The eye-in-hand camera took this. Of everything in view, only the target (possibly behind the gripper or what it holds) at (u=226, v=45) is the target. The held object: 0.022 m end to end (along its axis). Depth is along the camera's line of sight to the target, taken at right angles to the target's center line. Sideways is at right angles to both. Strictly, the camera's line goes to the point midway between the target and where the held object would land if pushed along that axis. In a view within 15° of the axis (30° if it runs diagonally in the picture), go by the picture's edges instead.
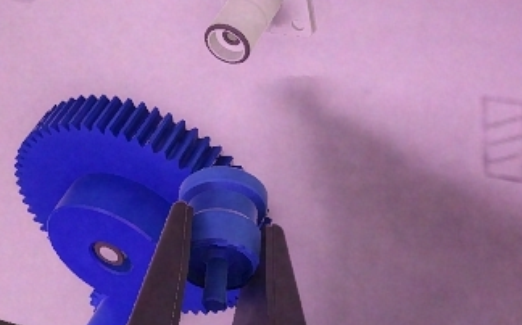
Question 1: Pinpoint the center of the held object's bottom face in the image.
(223, 193)
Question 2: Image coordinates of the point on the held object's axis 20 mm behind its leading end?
(214, 292)
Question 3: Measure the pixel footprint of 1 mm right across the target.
6.0
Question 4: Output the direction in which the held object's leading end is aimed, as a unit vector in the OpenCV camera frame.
[0.07, -0.72, 0.69]
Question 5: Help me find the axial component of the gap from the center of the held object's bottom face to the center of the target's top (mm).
17.3 mm
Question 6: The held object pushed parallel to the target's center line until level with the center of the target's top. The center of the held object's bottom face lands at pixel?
(264, 125)
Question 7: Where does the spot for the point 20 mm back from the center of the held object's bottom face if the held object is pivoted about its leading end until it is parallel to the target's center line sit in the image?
(170, 284)
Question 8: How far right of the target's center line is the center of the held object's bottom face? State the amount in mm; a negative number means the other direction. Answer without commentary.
12.8
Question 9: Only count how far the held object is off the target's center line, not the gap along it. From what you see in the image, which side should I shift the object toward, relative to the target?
The left
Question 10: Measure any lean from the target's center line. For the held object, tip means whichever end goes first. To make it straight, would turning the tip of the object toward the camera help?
Yes
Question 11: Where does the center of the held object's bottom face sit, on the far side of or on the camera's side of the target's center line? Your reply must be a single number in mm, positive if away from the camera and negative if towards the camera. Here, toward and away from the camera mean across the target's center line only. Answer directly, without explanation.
12.3
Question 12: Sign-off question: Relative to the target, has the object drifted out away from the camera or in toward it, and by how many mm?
Out away from the camera, 12.3 mm
